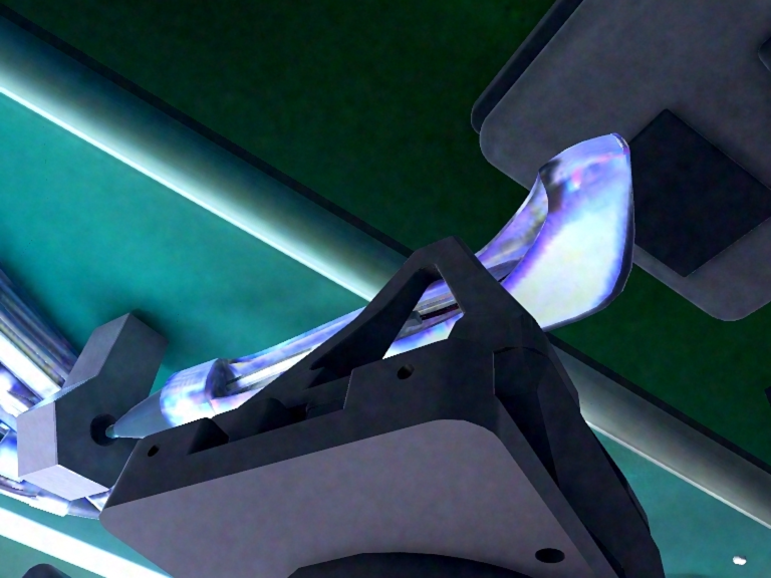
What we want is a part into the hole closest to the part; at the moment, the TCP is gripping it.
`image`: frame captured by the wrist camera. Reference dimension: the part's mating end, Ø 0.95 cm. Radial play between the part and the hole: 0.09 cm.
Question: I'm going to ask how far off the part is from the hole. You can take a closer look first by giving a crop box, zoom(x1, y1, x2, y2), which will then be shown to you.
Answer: zoom(70, 400, 180, 510)
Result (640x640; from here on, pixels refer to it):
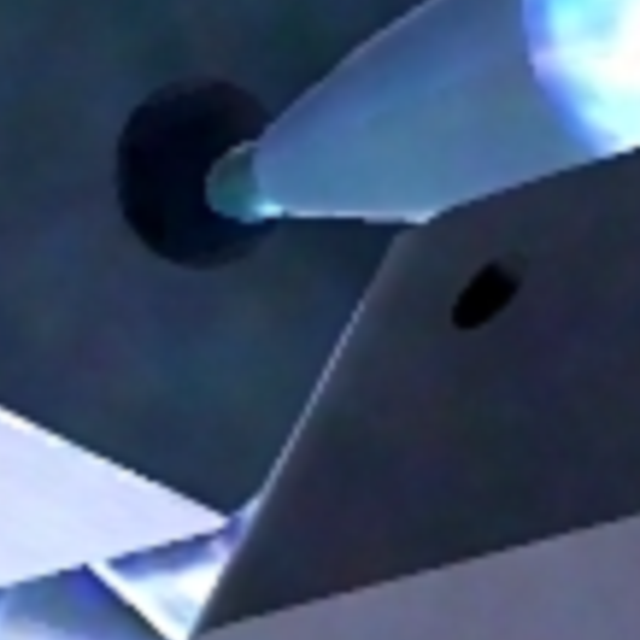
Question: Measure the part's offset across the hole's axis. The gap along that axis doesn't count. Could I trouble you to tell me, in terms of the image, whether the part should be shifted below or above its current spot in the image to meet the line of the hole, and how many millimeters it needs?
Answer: Above, 1.5 mm
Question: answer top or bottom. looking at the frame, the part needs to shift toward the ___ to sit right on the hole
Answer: top
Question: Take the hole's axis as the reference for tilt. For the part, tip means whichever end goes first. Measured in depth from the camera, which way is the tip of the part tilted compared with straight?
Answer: Toward the camera
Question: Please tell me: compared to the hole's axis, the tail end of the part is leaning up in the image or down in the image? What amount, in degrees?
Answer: Up, 2.2°
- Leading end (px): (223, 193)
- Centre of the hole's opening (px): (204, 172)
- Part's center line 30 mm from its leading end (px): (611, 41)
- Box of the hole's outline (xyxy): [115, 77, 289, 268]
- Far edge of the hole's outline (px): (286, 144)
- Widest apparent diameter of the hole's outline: 192 px
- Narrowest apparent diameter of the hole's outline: 173 px
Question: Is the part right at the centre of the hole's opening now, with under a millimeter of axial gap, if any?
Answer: Yes
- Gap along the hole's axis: 1.0 mm
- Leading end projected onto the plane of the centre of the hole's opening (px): (213, 196)
